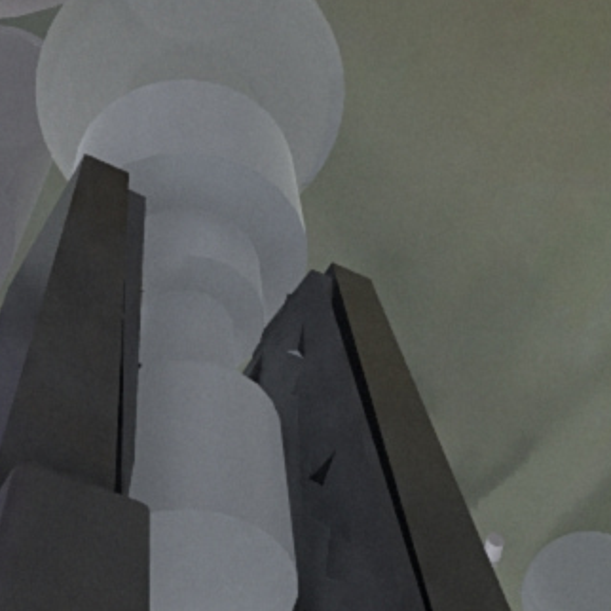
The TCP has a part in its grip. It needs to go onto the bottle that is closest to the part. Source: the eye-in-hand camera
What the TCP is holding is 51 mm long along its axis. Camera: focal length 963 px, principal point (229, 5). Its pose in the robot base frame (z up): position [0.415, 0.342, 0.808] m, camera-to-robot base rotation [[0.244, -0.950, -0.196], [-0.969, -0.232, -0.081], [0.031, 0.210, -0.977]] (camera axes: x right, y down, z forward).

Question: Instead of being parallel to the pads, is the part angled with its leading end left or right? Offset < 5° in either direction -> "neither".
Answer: neither

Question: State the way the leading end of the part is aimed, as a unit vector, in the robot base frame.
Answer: [0.21, 0.04, -0.98]

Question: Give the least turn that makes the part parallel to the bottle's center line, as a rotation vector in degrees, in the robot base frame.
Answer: [-2, 12, 0]

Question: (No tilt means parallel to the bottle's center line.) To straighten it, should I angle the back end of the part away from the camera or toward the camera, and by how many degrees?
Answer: Toward the camera, 12 degrees

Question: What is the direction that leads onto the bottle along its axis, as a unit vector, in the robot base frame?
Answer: [0.00, 0.00, -1.00]

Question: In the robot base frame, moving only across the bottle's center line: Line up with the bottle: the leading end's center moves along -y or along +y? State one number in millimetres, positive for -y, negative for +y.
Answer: 0.6

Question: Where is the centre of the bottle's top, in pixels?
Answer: (190, 122)

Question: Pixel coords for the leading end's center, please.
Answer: (184, 174)

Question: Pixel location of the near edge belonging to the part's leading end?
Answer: (187, 78)

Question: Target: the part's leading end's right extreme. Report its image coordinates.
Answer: (293, 177)

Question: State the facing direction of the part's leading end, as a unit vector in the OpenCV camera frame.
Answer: [-0.01, -0.41, 0.91]

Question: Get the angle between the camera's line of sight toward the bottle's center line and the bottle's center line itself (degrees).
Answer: 19

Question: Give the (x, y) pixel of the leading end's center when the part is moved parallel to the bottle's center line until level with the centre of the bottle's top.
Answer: (186, 119)
